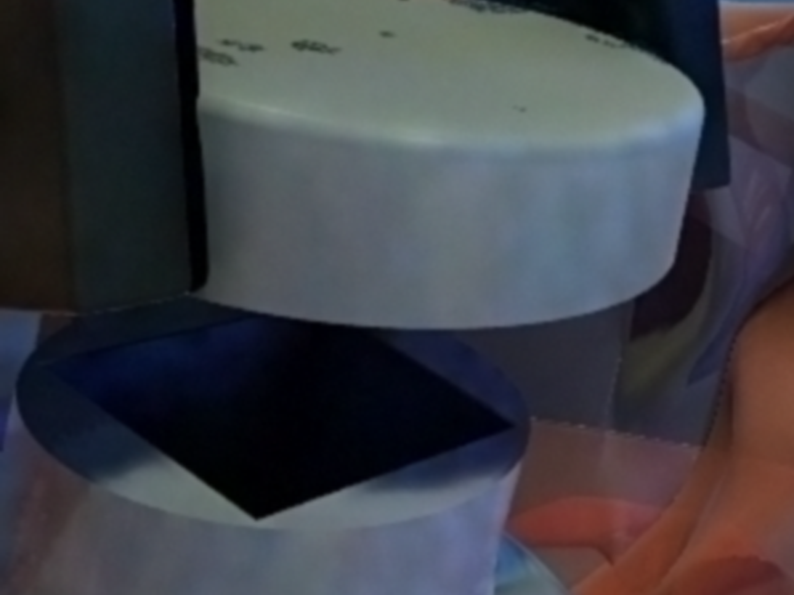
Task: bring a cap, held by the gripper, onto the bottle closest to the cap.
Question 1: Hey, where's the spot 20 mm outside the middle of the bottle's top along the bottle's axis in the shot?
(363, 115)
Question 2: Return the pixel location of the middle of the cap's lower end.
(381, 206)
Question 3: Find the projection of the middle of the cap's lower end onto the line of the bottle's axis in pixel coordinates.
(337, 216)
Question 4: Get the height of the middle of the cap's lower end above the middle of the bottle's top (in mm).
12.9 mm
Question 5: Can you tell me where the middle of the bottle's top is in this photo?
(292, 395)
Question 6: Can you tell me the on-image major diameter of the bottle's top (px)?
520 px
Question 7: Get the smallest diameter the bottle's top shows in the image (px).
238 px
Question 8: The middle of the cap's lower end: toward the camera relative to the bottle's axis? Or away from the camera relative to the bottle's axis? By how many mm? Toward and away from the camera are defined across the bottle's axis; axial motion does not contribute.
away, 3.1 mm
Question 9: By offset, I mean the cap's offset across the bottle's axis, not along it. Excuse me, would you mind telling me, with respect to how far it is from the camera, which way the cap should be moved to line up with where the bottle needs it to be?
Nearer the camera
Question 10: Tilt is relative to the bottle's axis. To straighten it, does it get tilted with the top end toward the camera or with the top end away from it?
Top toward
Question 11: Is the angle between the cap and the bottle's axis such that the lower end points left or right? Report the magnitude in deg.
right, 4°
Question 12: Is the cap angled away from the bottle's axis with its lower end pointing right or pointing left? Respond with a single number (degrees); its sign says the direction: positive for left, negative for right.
-4
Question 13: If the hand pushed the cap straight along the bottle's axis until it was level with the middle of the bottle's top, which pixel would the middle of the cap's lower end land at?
(337, 378)
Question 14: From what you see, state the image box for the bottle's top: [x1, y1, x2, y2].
[15, 290, 531, 530]
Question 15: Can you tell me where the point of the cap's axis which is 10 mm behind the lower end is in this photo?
(407, 64)
